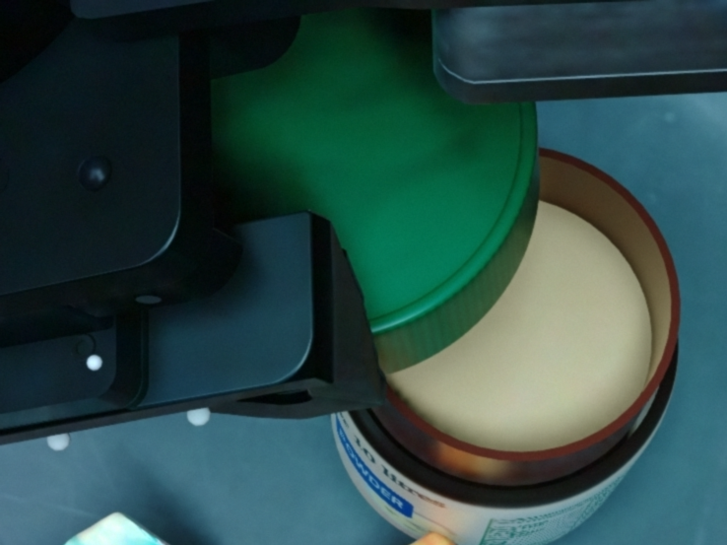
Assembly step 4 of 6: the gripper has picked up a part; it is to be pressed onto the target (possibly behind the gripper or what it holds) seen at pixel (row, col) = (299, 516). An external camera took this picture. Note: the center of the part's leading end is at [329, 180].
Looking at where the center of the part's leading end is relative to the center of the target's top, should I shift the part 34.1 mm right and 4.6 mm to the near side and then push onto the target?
Not yet. Swing the part's upper end 5° right, pivoting on its bottom. Then make that move, and slide it straight on.
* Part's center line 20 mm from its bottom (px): [316, 135]
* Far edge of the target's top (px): [536, 145]
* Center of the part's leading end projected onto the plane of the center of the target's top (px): [330, 247]
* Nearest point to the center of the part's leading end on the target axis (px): [535, 238]
